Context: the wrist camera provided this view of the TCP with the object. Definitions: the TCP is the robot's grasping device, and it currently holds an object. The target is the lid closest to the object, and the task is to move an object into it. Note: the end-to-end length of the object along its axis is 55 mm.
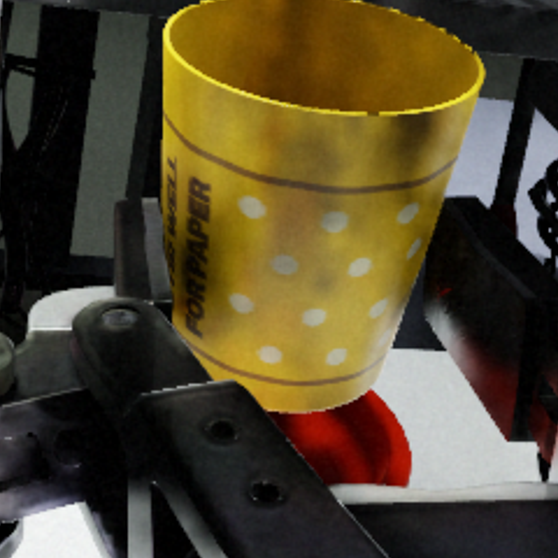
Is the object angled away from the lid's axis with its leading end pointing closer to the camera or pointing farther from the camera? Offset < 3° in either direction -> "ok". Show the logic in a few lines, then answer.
Leading end at [272, 342]
50 mm back along its center line: [316, 77]
If it were straight, that would be at [333, 67]
The difference has a component of 10.7 px closer to the camera
At about 1.79 px/mm, that's 10.7 / 1.79 = 6.0 mm
Its top leans asin(6.0 / 50) = 7° that way, so its leading end points farther from the camera
Answer: Farther
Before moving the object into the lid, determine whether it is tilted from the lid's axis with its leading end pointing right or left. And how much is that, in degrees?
2° right
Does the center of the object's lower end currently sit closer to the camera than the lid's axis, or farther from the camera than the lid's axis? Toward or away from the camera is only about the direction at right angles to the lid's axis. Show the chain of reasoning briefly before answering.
Leading end at [272, 342], lid at [260, 415]
Gap along the axis ≈ 9.9 mm
Pushed straight in, it lands at [261, 390]
Its miss has a component of 24.4 px farther from the camera
Scale that way ≈ 3.32 px/mm
Offset = 24.4 / 3.32 = 7.3 mm
Answer: Farther
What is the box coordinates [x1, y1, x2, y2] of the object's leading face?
[164, 279, 381, 418]
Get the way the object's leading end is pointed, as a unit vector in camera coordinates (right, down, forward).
[-0.05, 0.89, 0.46]
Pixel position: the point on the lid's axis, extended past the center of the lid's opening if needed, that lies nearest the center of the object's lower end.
[271, 366]
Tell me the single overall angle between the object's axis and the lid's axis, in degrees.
7
